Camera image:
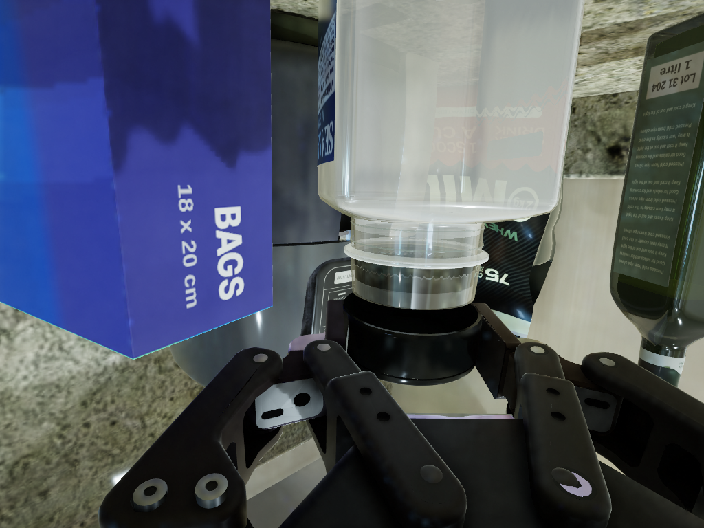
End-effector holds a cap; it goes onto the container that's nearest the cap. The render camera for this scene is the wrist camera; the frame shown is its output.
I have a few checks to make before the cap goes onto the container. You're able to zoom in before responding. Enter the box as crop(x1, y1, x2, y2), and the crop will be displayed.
crop(310, 200, 530, 420)
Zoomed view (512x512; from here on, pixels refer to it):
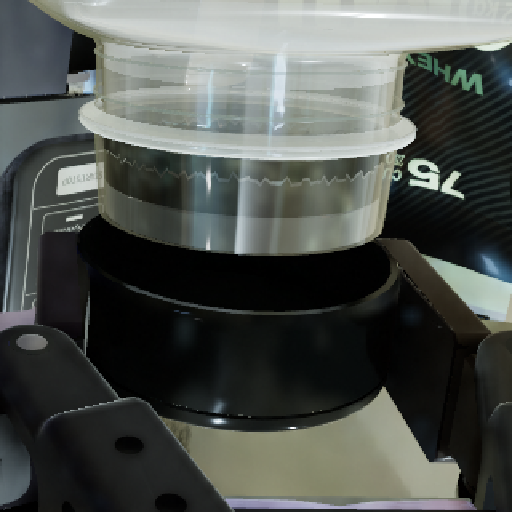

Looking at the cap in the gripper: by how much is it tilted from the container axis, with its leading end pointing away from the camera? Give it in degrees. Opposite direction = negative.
-3.3

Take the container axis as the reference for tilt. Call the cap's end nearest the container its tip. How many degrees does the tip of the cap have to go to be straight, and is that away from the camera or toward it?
3.3°, away from the camera

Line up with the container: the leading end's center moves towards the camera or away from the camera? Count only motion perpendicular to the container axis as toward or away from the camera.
away

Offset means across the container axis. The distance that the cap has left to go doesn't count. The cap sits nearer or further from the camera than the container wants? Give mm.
Nearer, 3.9 mm.
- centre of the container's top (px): (237, 211)
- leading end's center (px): (234, 246)
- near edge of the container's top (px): (235, 255)
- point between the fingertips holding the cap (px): (220, 278)
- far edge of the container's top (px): (239, 179)
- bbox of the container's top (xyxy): [98, 178, 383, 255]
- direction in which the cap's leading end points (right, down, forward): [0.04, -0.96, -0.26]
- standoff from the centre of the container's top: 5.1 mm
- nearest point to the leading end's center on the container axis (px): (236, 239)
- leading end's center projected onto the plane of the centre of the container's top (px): (235, 217)
